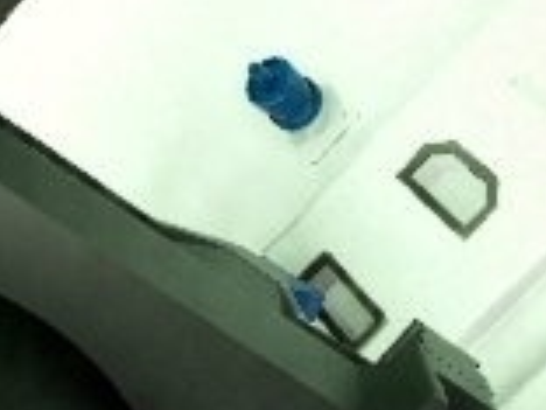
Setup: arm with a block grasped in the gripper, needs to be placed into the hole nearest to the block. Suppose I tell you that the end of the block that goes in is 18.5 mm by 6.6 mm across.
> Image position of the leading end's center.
[288, 288]
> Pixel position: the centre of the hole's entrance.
[338, 301]
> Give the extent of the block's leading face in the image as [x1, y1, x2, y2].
[253, 257, 326, 322]
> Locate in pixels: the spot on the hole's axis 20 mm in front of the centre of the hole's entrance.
[297, 279]
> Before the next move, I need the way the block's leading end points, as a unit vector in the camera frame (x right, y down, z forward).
[0.57, 0.17, 0.80]
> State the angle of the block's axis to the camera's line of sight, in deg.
29.9°
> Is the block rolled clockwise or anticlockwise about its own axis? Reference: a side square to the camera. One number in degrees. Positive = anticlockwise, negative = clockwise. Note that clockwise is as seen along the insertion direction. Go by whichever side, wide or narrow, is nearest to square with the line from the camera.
-27.1
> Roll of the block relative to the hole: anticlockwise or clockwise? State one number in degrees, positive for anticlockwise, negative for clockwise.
15.1
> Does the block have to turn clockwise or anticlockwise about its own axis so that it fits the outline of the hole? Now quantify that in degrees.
Clockwise, 15.1°
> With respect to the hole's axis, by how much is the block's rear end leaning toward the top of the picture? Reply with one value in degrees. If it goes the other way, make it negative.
-11.9
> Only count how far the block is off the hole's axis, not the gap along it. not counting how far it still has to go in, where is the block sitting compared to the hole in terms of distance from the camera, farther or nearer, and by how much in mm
farther, 9.4 mm
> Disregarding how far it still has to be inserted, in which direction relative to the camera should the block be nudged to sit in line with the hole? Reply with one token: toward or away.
toward
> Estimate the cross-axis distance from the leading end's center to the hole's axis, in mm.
9.8 mm
